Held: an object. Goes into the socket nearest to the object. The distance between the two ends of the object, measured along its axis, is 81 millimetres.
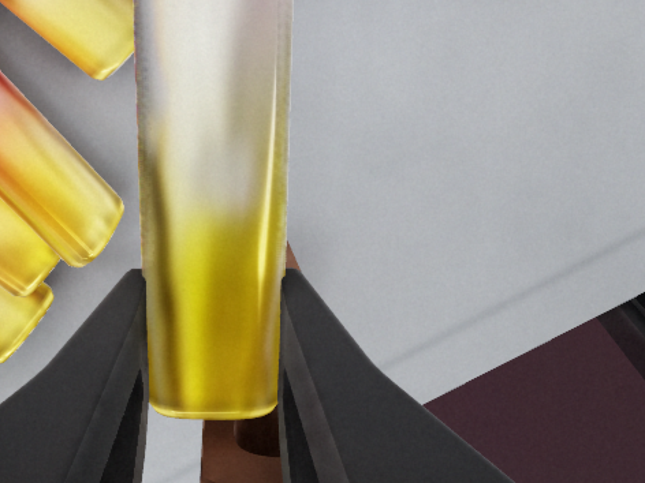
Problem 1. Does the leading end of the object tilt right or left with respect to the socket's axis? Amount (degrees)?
0 deg
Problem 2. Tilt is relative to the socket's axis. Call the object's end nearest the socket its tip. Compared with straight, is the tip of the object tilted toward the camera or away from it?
The tip is tilted 4° toward the camera.
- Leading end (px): (214, 402)
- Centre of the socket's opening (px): (305, 428)
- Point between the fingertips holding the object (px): (214, 299)
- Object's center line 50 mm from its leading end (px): (213, 95)
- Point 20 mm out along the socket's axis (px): (309, 324)
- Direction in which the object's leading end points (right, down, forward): [-0.01, 0.95, 0.30]
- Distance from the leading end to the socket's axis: 14.5 mm
